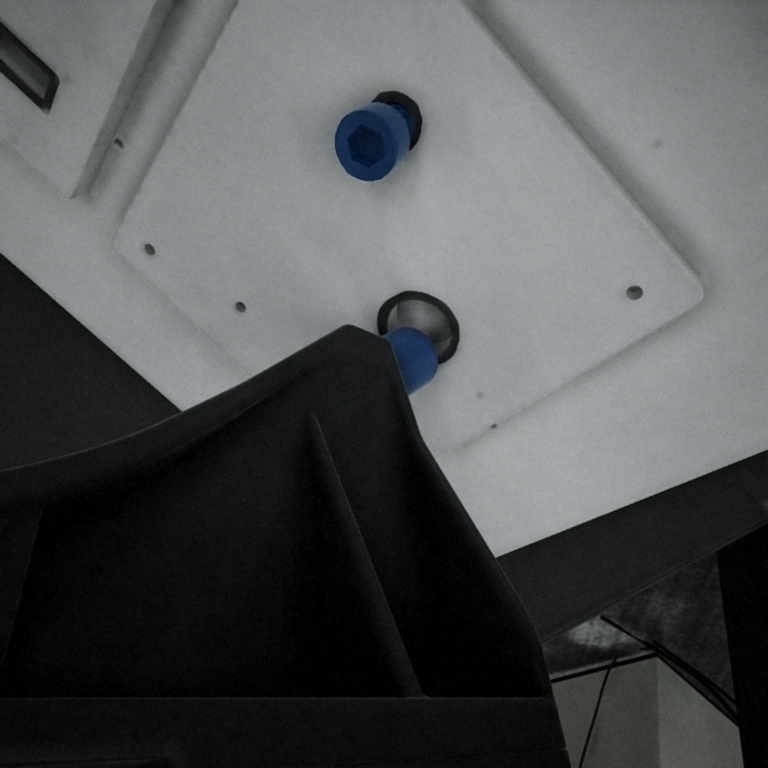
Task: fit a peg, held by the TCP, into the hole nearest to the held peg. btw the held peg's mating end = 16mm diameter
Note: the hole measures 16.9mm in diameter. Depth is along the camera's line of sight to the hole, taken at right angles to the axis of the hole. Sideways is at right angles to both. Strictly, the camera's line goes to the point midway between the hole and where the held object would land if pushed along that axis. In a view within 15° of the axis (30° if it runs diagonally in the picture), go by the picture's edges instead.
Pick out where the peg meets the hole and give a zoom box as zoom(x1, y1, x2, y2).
zoom(340, 250, 510, 420)
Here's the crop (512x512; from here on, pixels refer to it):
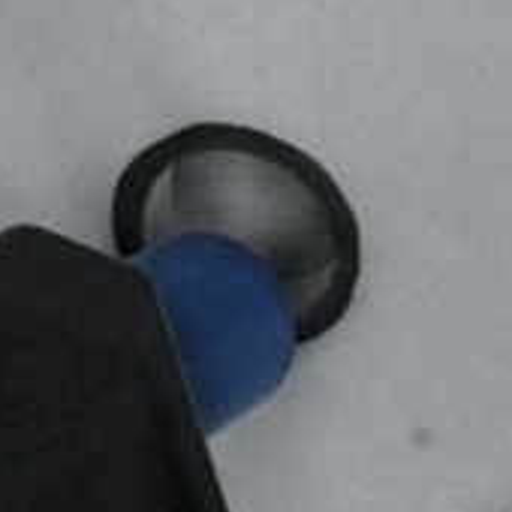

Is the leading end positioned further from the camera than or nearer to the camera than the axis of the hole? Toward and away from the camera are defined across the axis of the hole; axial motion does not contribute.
Further

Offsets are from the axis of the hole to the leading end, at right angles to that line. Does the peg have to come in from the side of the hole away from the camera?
Yes

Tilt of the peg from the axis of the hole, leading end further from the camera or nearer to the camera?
Further

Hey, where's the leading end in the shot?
(213, 322)

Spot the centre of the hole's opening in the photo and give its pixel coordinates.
(235, 241)

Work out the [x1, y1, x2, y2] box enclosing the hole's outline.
[141, 151, 334, 327]

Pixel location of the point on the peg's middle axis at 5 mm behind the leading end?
(183, 339)

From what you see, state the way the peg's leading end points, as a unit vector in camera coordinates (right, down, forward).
[0.53, -0.32, 0.79]

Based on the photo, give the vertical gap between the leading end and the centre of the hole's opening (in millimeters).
5.2 mm

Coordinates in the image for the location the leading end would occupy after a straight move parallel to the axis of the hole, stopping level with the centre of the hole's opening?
(232, 290)

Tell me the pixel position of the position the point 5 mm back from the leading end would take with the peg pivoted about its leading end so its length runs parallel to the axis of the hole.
(195, 353)

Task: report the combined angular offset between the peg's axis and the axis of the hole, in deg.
18 degrees
